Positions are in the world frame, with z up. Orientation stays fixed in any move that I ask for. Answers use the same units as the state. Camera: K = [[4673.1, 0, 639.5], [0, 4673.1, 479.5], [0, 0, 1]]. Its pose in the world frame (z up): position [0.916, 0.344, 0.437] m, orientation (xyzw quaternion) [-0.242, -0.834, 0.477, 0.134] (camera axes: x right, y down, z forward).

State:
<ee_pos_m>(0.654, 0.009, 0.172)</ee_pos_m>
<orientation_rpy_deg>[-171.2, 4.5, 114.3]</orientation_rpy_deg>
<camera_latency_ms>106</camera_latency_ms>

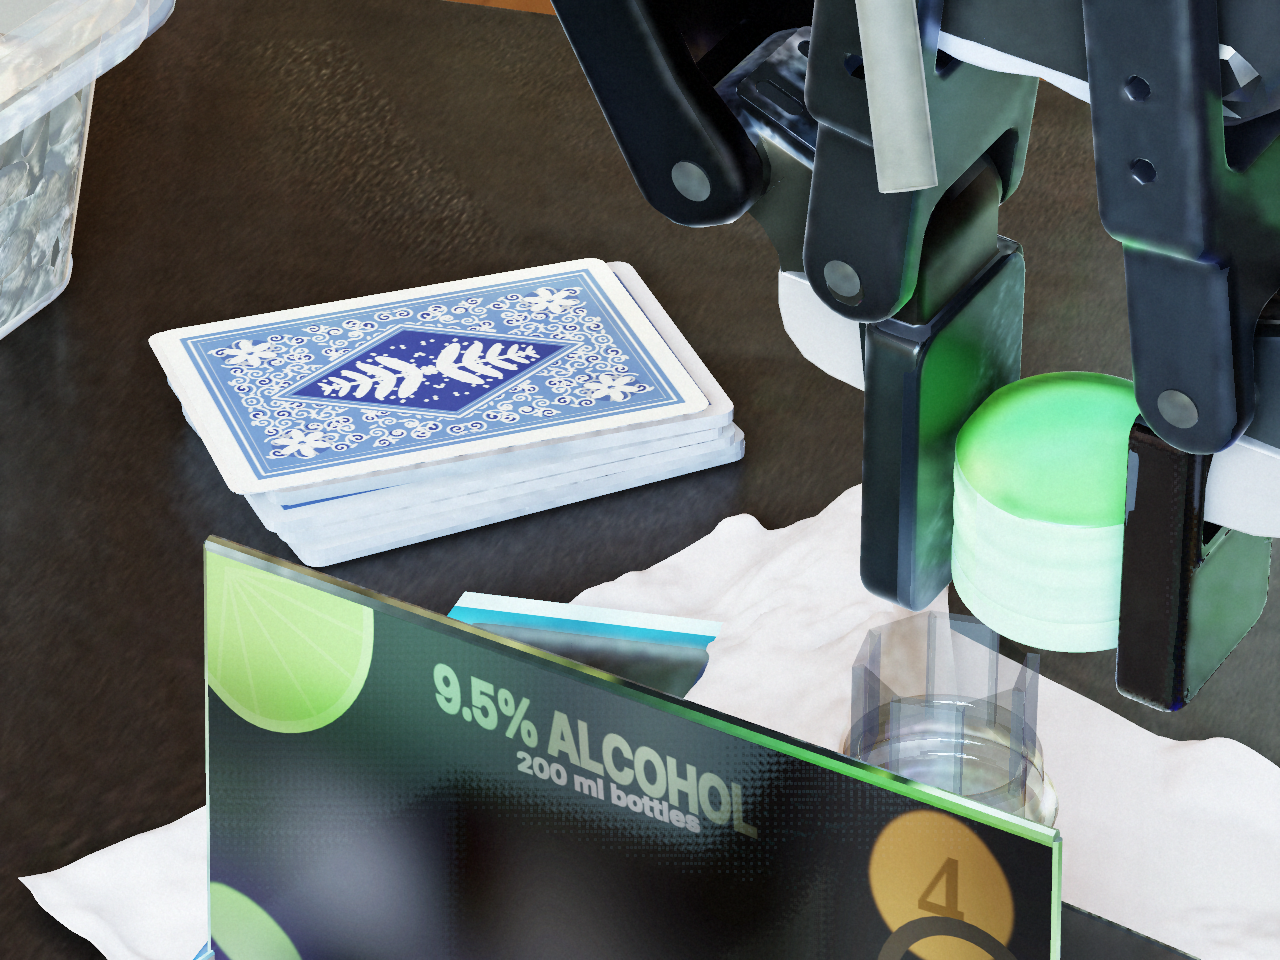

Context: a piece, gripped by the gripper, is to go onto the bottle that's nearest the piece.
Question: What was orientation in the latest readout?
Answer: [-171.2, 4.5, 114.3]

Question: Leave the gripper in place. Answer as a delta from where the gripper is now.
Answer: (0.000, 0.000, 0.000)
